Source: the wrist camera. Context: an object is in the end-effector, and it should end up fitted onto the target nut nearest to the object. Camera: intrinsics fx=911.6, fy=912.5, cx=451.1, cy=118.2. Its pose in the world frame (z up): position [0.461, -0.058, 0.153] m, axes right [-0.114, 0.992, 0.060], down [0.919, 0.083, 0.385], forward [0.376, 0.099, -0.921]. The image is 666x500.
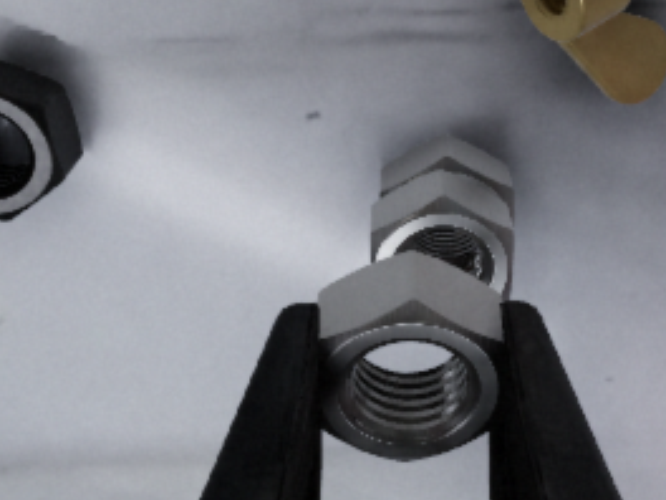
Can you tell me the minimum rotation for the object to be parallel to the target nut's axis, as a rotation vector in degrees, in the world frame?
[0, -6, 0]
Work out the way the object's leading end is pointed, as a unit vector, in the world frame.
[-0.10, 0.00, -1.00]
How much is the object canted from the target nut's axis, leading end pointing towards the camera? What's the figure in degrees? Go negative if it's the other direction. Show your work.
If it were straight, the object would be seen about 35° from end-on
It's seen about 41° from end-on
Its tail end leans 41 - 35 = 6° farther from the camera, so its leading end points closer to the camera
Answer: 6
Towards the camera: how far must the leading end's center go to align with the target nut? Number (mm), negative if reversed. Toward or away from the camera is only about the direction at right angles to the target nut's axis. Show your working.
Leading end at [408, 326], target nut at [441, 271]
Gap along the axis ≈ 26.5 mm
Pushed straight on, it lands at [405, 227]
Its miss has a component of 46.7 px closer to the camera
Scale that way ≈ 5.39 px/mm
Offset = 46.7 / 5.39 = 8.7 mm
Answer: -8.7
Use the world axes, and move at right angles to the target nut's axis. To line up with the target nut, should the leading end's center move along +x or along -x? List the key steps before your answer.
Move right ≈ 5.3 mm, along [-0.16, 0.99, 0.00]
Move farther from the camera ≈ 8.7 mm, along [0.99, 0.16, 0.00]
x: 5.3 × -0.16 + 8.7 × 0.99 = 7.8 mm
Answer: +x
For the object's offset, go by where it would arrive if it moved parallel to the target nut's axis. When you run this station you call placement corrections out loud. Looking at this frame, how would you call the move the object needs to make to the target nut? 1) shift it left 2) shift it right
2
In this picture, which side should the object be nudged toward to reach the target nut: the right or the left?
It should be nudged toward the right.
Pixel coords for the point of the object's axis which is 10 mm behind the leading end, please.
[409, 381]
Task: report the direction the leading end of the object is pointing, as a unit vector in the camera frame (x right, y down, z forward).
[-0.05, -0.47, 0.88]
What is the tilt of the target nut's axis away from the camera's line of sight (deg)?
32 degrees
